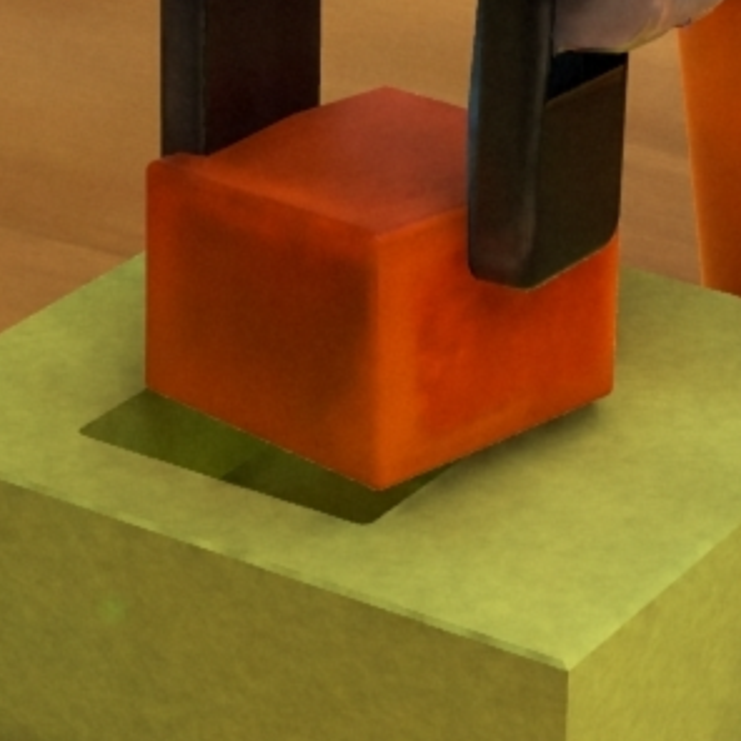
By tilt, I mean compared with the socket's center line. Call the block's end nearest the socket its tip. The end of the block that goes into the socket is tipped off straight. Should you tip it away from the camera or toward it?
away
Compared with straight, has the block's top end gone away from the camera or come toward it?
Away
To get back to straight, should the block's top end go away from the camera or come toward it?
Toward
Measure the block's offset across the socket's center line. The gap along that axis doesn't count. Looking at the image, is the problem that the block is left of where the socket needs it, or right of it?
It's right of it.
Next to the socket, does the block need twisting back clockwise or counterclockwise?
counterclockwise
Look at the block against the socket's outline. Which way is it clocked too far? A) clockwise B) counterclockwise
A
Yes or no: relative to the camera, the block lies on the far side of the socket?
Yes
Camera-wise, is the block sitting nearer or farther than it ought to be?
farther
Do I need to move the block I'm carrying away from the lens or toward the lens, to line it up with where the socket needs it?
I need to move it toward the lens.
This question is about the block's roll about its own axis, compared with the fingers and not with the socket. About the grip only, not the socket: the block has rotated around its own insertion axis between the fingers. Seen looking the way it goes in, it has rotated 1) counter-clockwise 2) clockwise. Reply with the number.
2
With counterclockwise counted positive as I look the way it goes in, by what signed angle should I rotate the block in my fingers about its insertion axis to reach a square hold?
13°
